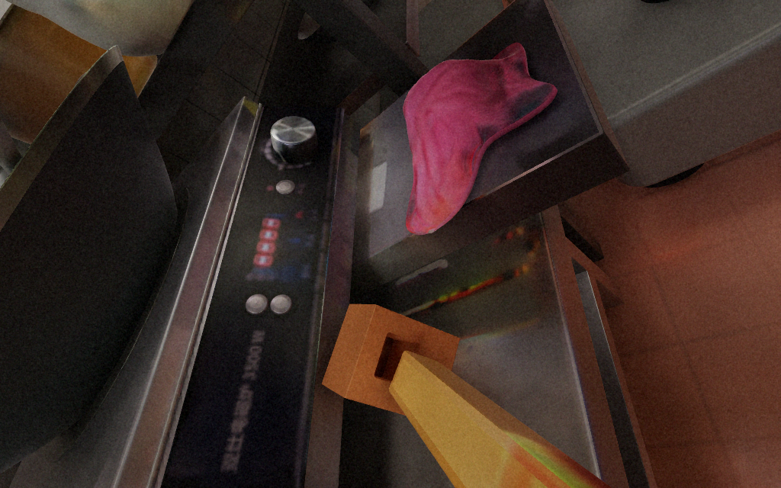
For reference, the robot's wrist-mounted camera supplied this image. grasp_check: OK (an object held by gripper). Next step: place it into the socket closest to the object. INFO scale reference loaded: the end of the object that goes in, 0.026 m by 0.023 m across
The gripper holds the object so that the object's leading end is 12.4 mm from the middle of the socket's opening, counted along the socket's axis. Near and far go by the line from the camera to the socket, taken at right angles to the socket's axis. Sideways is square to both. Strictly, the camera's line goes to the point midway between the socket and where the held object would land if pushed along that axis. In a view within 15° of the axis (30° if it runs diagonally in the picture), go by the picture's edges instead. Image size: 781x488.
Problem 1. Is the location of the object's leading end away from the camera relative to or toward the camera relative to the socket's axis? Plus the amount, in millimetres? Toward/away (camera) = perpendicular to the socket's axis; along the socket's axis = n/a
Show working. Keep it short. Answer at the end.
Leading end at (412, 375), socket at (397, 359)
Gap along the axis ≈ 12.4 mm
Pushed straight in, it lands at (402, 372)
Its miss has a component of 7.9 px away from the camera
Scale that way ≈ 1.46 px/mm
Offset = 7.9 / 1.46 = 5.4 mm
So: Away, 5.4 mm
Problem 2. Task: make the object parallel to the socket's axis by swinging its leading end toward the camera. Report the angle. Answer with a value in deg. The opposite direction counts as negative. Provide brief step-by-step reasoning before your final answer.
Leading end at (412, 375)
50 mm back along its center line: (448, 411)
If it were straight, that would be at (466, 393)
The difference has a component of 11.8 px toward the camera
At about 1.78 px/mm, that's 11.8 / 1.78 = 6.6 mm
Its rear end leans asin(6.6 / 50) = 8° that way, so its leading end points away from the camera
So: 8
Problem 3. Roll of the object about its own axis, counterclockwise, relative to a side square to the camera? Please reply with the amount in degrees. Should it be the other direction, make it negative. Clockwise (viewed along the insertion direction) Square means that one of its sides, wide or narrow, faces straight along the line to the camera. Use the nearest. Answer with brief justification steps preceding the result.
Across its leading end, its midline runs from (405, 396) to (420, 355)
Square to the camera, that would run from (398, 391) to (427, 359)
So it's rolled about 24° counterclockwise
So: 24
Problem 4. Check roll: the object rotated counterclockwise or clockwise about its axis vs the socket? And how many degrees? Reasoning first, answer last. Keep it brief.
Across its leading end, its midline runs from (405, 396) to (420, 355)
Matched to the socket, that would run from (404, 395) to (420, 355)
So it's rolled about 1° counterclockwise
So: Counterclockwise, 1°
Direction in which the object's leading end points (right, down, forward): [-0.27, -0.01, 0.96]
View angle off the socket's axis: 29°
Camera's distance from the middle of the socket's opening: 25.2 cm
